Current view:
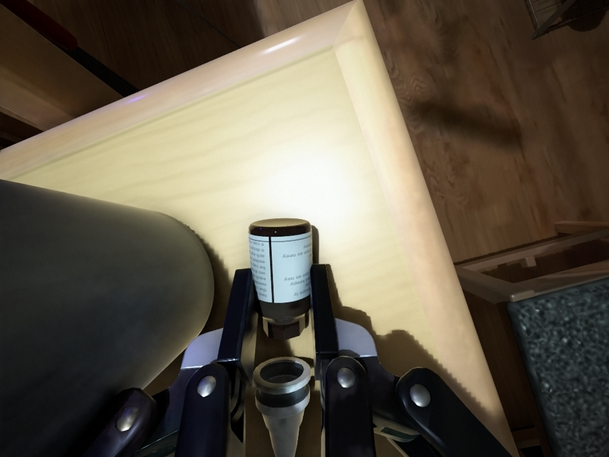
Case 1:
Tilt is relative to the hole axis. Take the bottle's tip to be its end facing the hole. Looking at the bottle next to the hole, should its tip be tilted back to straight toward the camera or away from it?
Its tip should be tilted back toward the camera.
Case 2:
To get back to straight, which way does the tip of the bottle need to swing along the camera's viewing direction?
Toward the camera
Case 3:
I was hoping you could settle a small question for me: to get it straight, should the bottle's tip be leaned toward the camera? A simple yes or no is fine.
Yes
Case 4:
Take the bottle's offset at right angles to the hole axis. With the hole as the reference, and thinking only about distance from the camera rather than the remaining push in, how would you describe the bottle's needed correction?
Closer to the camera
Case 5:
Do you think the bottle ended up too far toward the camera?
No
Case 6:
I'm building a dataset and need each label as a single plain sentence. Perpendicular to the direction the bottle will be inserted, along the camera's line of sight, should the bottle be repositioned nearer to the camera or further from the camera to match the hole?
It should be repositioned nearer to the camera.
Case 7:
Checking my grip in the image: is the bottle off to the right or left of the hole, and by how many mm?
Right, 1.9 mm
